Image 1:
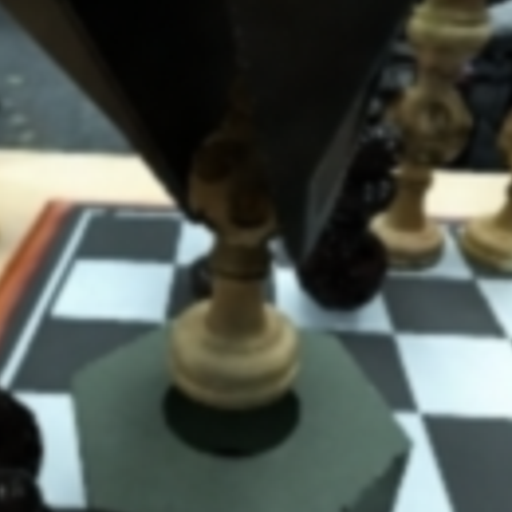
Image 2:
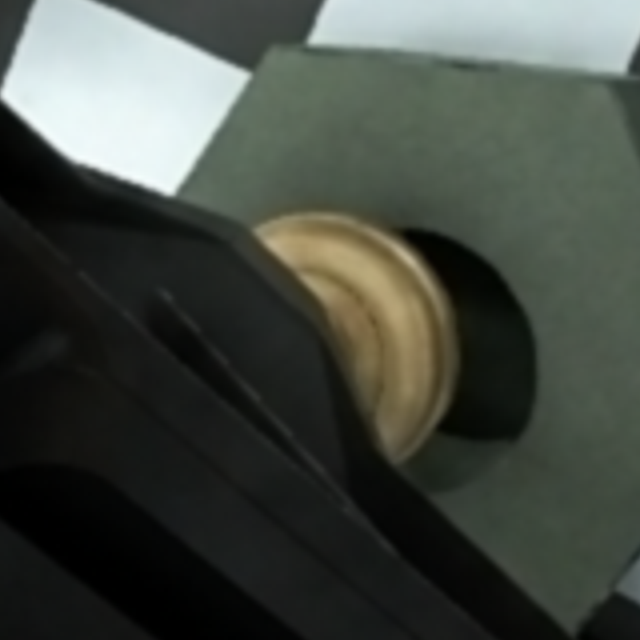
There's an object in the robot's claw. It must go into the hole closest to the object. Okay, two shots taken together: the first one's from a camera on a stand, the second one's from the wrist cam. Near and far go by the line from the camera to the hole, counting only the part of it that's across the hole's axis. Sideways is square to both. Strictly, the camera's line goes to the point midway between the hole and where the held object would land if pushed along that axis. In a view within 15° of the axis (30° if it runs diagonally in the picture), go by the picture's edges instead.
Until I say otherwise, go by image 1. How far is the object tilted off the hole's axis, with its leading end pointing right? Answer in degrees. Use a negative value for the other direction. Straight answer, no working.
-1

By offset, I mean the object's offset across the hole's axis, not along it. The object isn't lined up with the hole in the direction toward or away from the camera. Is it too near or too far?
Too far

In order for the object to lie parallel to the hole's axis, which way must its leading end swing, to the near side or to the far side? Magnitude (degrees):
0 deg

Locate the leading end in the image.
(233, 368)

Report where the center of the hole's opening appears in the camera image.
(232, 405)

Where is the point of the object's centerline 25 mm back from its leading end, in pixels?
(240, 269)

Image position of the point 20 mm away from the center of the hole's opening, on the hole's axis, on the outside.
(236, 330)

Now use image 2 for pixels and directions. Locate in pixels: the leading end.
(337, 342)

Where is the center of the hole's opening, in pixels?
(406, 362)

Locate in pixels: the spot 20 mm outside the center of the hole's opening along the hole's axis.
(344, 395)

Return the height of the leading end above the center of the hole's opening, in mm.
4.7

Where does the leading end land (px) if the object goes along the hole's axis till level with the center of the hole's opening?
(351, 335)

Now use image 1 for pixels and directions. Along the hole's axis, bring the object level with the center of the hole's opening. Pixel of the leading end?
(232, 384)

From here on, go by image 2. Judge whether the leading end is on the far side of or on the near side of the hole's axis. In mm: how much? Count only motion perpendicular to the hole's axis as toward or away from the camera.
4.3 mm to the far side

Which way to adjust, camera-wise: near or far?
Near.
